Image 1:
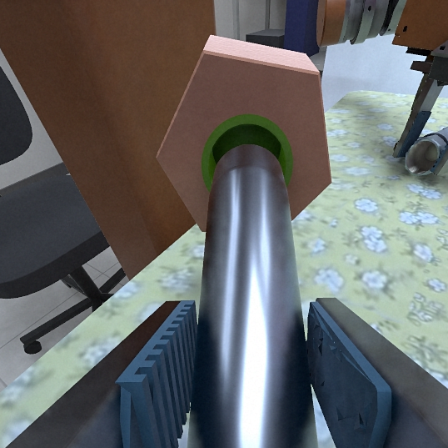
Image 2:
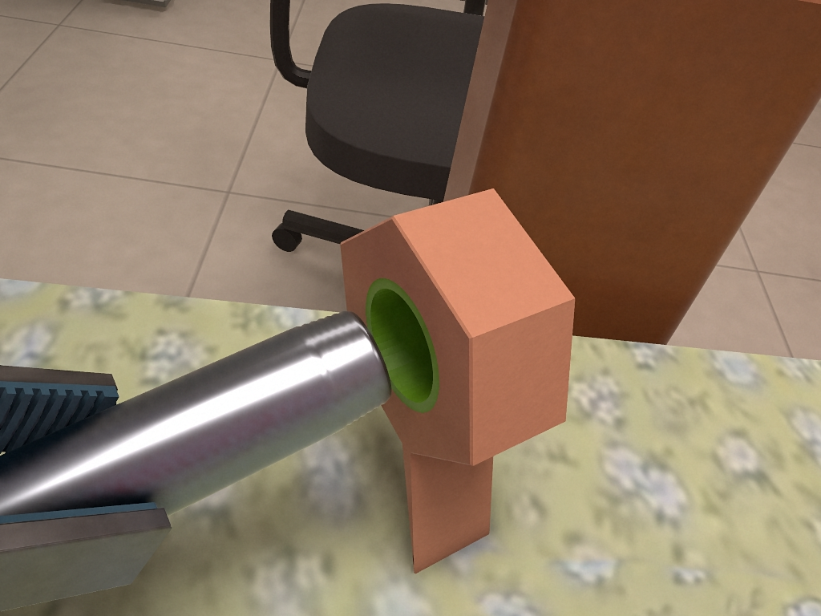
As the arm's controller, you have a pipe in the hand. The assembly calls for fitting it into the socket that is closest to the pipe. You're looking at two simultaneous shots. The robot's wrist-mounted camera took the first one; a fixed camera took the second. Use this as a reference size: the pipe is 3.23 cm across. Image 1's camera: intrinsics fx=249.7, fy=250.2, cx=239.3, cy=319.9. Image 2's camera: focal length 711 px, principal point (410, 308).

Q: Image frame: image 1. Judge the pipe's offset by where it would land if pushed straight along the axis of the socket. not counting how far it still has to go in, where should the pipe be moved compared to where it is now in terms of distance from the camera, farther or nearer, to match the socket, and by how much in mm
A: farther, 1.9 mm
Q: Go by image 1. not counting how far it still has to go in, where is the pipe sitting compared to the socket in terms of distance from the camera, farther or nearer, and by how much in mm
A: nearer, 1.9 mm
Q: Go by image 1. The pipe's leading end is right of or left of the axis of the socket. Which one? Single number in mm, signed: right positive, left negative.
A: 0.4
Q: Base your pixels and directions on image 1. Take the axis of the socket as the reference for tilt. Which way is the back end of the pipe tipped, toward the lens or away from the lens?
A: Away from the lens
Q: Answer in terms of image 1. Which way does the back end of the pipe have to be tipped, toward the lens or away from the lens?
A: Toward the lens
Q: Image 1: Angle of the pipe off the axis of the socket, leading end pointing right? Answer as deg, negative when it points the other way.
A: 1
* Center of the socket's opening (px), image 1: (247, 170)
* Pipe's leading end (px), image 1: (248, 178)
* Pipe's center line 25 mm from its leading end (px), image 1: (248, 219)
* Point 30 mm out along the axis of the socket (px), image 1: (247, 205)
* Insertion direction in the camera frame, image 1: [0.00, -0.81, 0.58]
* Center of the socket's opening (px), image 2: (399, 346)
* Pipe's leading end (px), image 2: (368, 354)
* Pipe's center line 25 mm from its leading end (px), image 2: (290, 391)
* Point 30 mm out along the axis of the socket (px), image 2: (309, 379)
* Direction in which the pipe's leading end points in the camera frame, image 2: [0.86, -0.39, 0.32]
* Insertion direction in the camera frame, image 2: [0.85, -0.29, 0.44]
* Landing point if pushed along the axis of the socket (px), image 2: (401, 342)
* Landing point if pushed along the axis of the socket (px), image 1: (247, 166)
